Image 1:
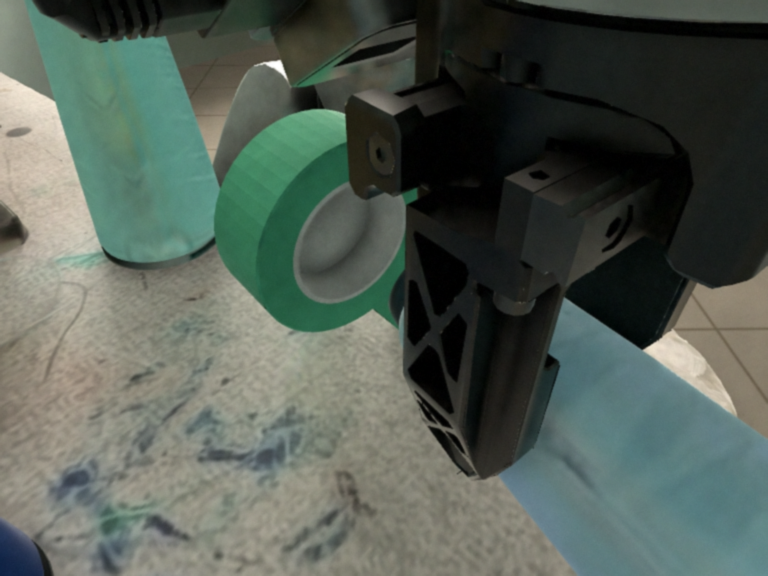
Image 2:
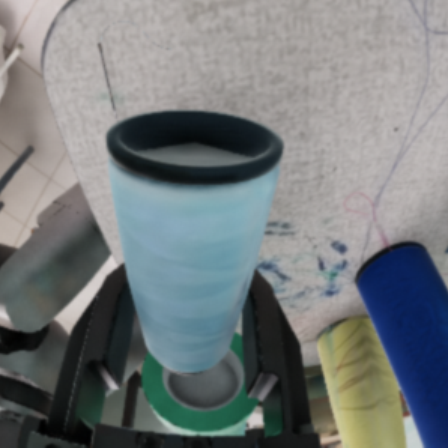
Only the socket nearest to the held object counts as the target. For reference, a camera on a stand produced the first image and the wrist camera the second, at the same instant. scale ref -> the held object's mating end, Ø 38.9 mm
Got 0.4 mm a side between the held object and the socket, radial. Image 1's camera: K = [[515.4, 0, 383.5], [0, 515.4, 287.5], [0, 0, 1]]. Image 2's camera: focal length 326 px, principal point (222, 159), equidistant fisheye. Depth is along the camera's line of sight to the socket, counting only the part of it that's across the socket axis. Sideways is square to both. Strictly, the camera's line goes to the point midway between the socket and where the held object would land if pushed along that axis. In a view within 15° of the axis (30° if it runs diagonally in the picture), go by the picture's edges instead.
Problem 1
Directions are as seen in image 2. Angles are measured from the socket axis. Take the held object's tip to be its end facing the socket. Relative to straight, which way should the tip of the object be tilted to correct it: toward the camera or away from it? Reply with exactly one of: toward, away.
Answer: away
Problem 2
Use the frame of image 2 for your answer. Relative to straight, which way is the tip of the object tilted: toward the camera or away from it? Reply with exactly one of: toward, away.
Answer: toward
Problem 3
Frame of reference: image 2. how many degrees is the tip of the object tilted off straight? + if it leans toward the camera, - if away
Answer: +8.7°
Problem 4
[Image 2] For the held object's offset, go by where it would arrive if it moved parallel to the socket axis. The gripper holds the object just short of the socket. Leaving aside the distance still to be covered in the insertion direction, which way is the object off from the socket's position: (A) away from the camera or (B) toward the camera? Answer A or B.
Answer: A
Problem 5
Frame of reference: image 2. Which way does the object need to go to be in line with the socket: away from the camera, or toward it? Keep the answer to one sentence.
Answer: It needs to go toward the camera.
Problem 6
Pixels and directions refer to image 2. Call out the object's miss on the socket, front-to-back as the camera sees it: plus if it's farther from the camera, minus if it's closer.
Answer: +3.5 mm
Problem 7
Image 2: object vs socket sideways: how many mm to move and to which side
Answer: 7.5 mm, right
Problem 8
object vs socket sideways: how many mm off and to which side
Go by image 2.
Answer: 7.5 mm, left
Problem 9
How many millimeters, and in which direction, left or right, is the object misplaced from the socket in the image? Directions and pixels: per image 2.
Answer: 7.5 mm, left
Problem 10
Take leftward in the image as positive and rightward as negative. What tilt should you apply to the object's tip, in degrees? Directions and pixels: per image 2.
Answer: -2.1°
